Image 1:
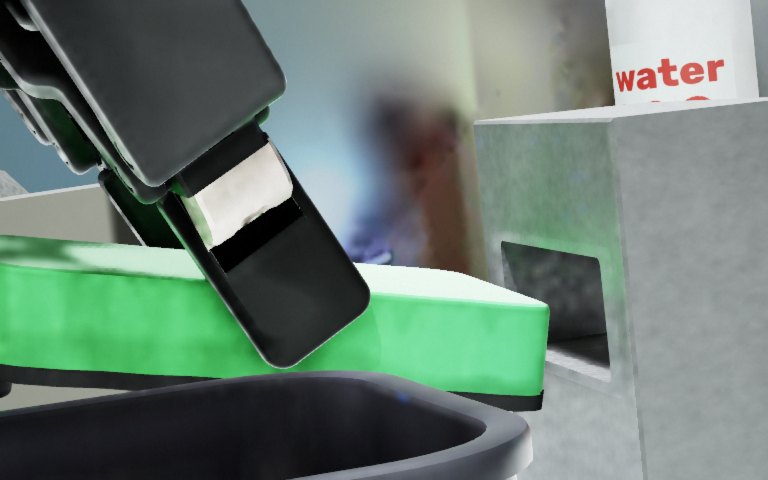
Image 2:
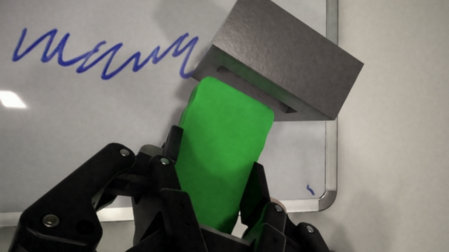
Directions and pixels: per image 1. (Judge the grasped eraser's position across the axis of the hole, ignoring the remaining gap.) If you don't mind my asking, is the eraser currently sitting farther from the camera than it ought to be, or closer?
farther
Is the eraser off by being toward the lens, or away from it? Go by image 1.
Away from the lens, 9.6 mm.
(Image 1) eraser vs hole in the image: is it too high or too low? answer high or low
low
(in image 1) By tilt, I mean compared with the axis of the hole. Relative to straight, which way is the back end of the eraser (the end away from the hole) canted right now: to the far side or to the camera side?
Camera side
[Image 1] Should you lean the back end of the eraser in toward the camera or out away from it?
away
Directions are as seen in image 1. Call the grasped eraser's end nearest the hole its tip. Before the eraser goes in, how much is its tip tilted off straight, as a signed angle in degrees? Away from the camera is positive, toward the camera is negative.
+6°
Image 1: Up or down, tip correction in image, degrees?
Up 11°
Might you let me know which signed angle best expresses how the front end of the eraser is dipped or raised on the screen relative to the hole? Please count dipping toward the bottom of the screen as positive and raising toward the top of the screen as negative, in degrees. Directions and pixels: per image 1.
+11°
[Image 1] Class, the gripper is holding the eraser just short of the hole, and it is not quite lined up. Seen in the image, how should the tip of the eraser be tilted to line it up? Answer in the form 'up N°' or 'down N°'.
up 11°
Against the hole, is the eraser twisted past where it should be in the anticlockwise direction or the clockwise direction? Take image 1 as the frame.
clockwise
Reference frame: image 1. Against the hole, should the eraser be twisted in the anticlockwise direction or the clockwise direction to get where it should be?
anticlockwise
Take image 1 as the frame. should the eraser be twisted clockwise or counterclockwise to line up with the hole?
counterclockwise
